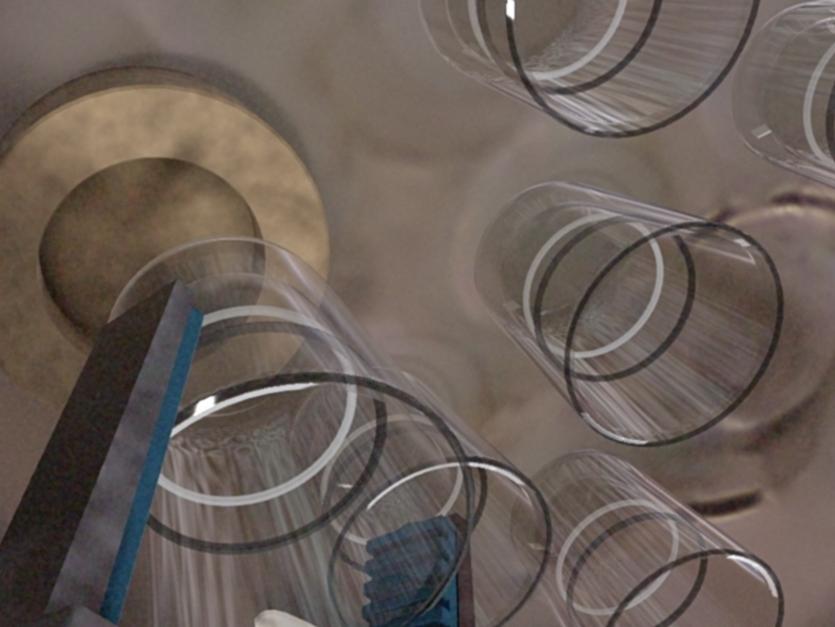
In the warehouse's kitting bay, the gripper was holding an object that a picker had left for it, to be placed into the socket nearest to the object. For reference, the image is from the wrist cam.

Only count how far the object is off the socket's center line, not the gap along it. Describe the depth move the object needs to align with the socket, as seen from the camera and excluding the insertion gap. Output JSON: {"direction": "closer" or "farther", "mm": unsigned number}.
{"direction": "closer", "mm": 10.0}
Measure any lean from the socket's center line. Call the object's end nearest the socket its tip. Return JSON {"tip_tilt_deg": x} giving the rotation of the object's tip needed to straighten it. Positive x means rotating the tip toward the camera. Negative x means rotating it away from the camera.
{"tip_tilt_deg": -5}
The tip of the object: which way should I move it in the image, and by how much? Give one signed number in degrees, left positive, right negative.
2°
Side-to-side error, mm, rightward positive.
8.7 mm
